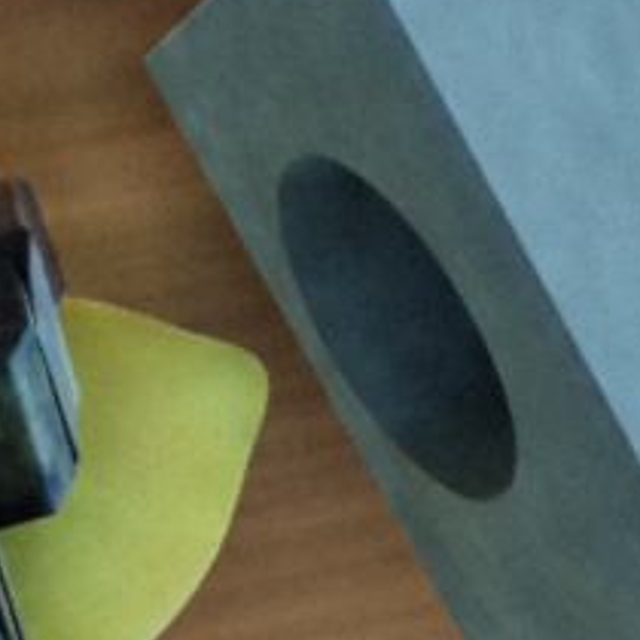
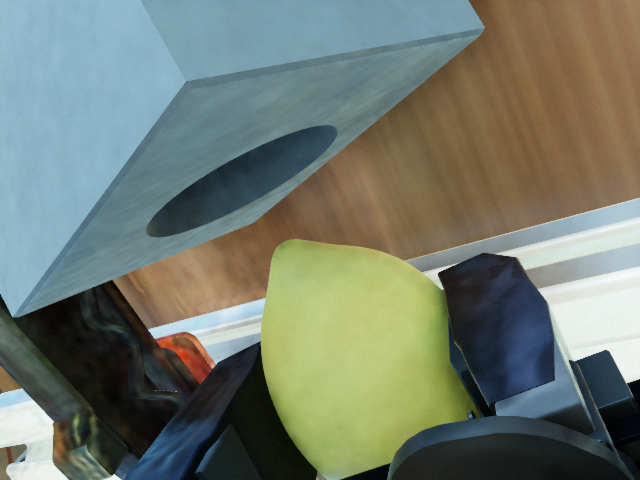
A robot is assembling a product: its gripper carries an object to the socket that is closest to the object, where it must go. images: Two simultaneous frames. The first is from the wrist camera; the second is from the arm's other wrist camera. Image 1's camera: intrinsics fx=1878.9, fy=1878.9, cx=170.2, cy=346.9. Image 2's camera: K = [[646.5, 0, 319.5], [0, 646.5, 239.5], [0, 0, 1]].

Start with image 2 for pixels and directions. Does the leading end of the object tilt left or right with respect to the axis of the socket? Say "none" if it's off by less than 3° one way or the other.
Left
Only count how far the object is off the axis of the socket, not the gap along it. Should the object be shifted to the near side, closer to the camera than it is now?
Yes
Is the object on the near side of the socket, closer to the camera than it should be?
No
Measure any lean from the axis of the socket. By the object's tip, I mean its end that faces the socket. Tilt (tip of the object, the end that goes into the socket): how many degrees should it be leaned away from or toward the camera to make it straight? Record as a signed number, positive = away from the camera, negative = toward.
9°
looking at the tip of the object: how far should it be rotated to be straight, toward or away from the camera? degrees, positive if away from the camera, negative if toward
+9°
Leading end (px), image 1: (264, 368)
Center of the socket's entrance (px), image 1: (390, 331)
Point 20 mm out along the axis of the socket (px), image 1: (223, 430)
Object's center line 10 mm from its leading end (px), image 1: (175, 414)
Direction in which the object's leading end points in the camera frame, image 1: [0.89, -0.45, 0.06]
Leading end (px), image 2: (281, 243)
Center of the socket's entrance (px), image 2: (244, 183)
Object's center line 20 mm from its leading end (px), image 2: (342, 327)
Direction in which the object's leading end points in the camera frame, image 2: [-0.59, -0.80, -0.09]
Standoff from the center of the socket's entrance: 12 mm
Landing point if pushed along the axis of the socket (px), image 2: (249, 186)
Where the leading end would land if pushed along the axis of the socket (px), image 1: (366, 308)
